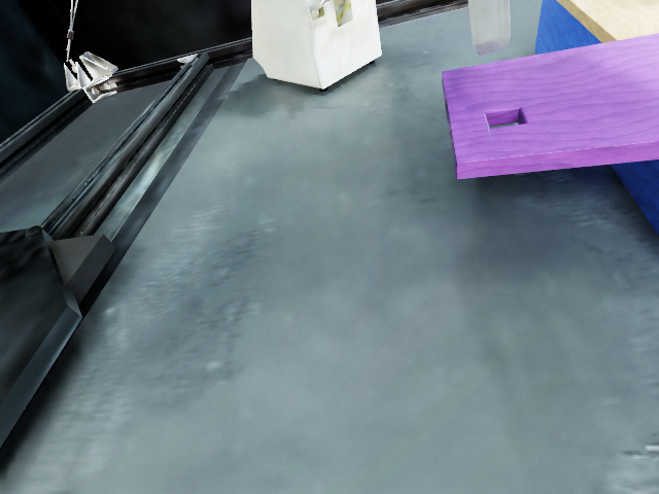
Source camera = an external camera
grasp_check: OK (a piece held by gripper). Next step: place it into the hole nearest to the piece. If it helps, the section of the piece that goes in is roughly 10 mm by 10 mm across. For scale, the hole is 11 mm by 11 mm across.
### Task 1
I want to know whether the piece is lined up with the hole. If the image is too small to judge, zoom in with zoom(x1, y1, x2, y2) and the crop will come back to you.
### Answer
zoom(380, 0, 600, 220)
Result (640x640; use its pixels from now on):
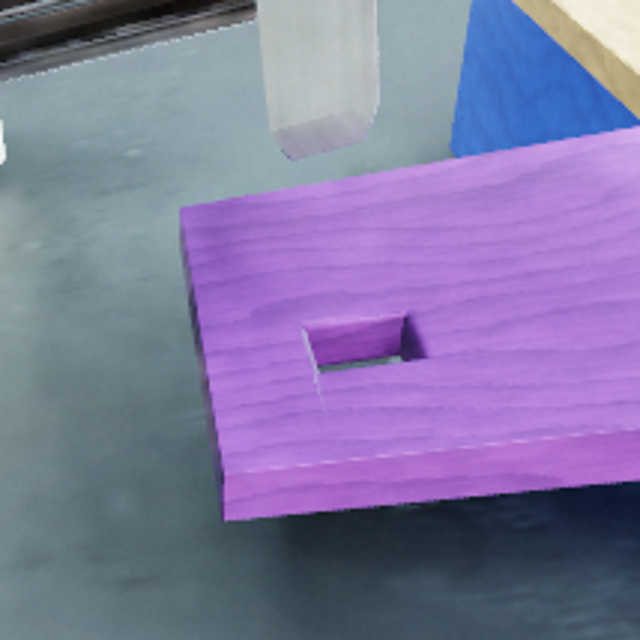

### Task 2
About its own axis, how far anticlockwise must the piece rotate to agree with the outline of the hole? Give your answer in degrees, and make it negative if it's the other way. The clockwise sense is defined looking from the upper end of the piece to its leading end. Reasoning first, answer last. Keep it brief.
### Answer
Across its leading end, its midline runs from (285, 150) to (370, 127)
Matched to the hole, that would run from (285, 152) to (370, 125)
So it's rolled about 8° clockwise
So: 8

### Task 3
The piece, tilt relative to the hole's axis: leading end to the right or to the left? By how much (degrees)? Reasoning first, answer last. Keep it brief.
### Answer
Leading end at (327, 139)
10 mm back along its center line: (318, 33)
If it were straight, that would be at (335, 29)
The difference has a component of 16.8 px to the left
At about 11.33 px/mm, that's 16.8 / 11.33 = 1.5 mm
Its upper end leans asin(1.5 / 10) = 9° that way, so its leading end points to the right
So: 9 degrees right

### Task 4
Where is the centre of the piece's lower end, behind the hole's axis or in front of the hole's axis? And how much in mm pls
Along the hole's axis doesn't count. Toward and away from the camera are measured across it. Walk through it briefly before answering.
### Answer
Leading end at (327, 139), hole at (363, 339)
Gap along the axis ≈ 24.0 mm
Pushed straight in, it lands at (311, 353)
Its miss has a component of 11.5 px toward the viewer
Scale that way ≈ 4.23 px/mm
Offset = 11.5 / 4.23 = 2.7 mm
So: 2.7 mm in front
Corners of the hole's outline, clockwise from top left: (303, 323), (407, 309), (429, 356), (317, 370)
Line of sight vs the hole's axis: 62 degrees
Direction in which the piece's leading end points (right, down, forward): [0.37, 0.68, 0.63]
